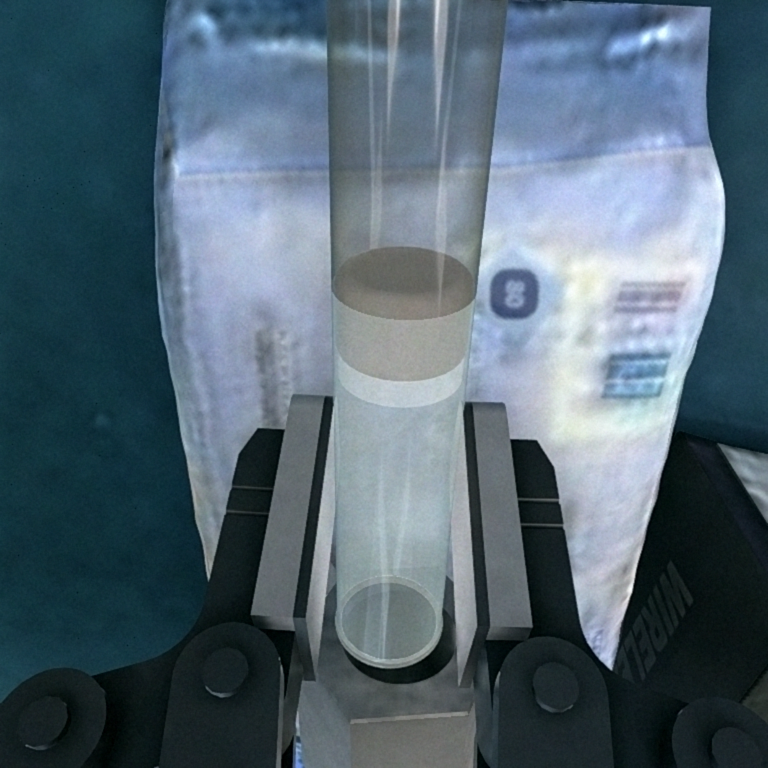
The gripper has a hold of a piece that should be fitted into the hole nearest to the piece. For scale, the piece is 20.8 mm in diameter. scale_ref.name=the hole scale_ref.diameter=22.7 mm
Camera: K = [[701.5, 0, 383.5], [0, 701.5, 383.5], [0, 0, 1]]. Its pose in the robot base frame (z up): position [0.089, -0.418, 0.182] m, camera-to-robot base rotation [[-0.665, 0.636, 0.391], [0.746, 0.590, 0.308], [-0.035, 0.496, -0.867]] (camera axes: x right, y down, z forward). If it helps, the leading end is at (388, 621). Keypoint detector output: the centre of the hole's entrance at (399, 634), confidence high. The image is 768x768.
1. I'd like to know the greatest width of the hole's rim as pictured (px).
116 px
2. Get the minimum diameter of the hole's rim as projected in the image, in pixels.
93 px
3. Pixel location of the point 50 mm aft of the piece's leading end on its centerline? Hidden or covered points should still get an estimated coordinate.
(398, 412)
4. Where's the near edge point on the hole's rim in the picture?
(398, 684)
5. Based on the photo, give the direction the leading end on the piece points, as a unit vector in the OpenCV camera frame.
[-0.03, 0.83, 0.55]
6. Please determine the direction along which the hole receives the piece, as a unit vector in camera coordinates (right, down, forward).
[-0.01, 0.87, 0.50]
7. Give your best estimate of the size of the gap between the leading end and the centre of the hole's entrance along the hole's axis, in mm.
3.3 mm
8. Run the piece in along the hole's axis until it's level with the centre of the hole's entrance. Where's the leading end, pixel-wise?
(388, 633)
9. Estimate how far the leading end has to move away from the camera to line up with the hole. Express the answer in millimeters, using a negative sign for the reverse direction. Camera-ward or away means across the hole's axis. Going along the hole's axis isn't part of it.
-0.1
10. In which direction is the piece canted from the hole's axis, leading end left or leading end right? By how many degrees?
Left, 1°
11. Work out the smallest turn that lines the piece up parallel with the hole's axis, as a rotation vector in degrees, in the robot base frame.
[2, -3, 1]
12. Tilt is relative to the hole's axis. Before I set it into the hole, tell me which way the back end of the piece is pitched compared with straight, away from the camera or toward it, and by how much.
Toward the camera by 4°
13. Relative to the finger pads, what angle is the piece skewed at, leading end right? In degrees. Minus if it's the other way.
0
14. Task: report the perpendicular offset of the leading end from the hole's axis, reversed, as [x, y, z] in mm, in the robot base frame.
[-1.4, 1.5, 0.1]
